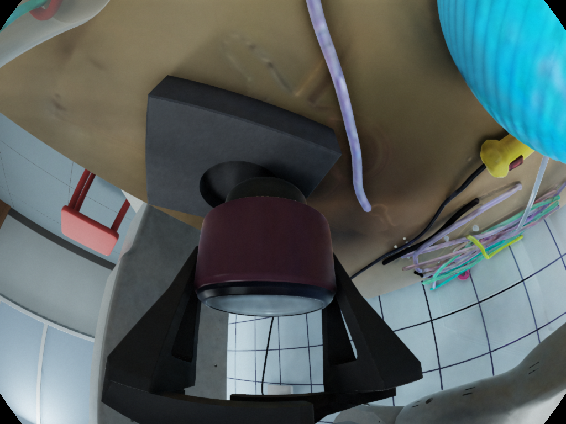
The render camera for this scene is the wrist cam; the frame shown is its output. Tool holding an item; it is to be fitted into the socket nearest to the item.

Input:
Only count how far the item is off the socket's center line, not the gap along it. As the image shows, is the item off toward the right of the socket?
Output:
Yes
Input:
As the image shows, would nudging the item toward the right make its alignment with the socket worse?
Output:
Yes
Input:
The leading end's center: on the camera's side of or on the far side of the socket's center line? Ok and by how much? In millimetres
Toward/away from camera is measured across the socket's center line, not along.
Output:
Far side, 4 mm
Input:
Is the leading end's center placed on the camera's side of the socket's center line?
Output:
No
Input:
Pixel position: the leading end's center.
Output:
x=266, y=200
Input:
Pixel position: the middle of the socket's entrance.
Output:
x=240, y=192
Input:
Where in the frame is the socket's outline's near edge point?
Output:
x=241, y=160
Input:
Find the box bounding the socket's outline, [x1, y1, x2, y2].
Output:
[199, 161, 282, 216]
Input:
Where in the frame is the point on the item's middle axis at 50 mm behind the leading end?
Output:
x=264, y=279
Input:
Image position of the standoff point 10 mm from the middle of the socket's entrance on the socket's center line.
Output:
x=239, y=205
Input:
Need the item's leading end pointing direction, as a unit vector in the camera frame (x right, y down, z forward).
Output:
[-0.02, -0.82, 0.57]
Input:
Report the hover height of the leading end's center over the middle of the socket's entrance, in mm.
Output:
2 mm
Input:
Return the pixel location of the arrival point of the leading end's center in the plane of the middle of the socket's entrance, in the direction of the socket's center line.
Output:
x=266, y=198
